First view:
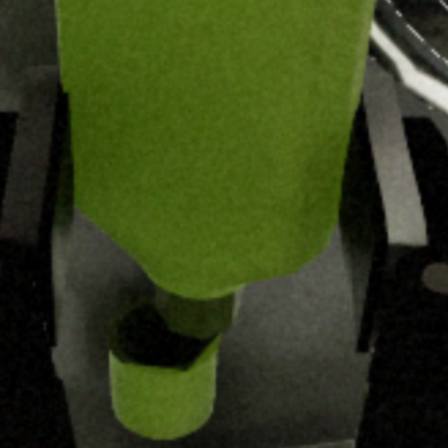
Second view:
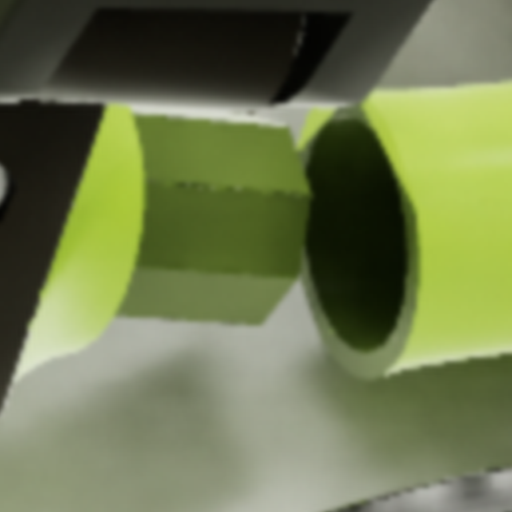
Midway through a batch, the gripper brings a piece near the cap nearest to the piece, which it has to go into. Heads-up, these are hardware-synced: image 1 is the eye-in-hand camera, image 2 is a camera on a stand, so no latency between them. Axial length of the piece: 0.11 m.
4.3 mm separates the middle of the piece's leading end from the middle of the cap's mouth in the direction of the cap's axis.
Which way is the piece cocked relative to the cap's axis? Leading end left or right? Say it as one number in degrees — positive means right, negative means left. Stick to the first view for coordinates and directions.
-0.8
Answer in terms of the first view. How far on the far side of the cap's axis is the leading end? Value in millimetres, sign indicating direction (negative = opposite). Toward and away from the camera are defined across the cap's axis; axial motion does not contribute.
3
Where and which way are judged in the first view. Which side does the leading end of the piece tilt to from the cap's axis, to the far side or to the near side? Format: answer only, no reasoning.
Far side
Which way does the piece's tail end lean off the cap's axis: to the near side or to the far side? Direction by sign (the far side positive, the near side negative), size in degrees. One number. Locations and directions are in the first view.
-11.1
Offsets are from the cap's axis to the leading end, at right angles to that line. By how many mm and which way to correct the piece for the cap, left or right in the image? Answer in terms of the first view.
6 mm left
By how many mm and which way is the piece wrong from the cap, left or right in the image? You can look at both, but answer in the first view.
6 mm right
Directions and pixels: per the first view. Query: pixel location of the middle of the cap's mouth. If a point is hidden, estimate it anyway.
(163, 334)
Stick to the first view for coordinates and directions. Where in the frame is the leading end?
(198, 304)
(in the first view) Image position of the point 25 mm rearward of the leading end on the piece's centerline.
(202, 207)
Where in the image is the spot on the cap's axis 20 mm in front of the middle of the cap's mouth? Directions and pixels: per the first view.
(162, 242)
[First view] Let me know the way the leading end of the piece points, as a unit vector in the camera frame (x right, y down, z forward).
[-0.01, 0.68, 0.73]
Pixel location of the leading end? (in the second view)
(255, 219)
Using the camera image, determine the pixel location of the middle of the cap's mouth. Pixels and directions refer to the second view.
(354, 233)
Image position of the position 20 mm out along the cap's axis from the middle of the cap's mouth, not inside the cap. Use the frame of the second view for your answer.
(80, 262)
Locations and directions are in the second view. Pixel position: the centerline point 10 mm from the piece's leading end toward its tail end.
(126, 209)
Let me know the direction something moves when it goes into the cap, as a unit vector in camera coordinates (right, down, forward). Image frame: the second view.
[0.90, -0.10, 0.42]
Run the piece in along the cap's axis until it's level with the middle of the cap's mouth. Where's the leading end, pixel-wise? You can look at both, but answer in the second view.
(312, 213)
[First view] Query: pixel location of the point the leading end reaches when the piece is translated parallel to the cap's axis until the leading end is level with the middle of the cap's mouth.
(197, 323)
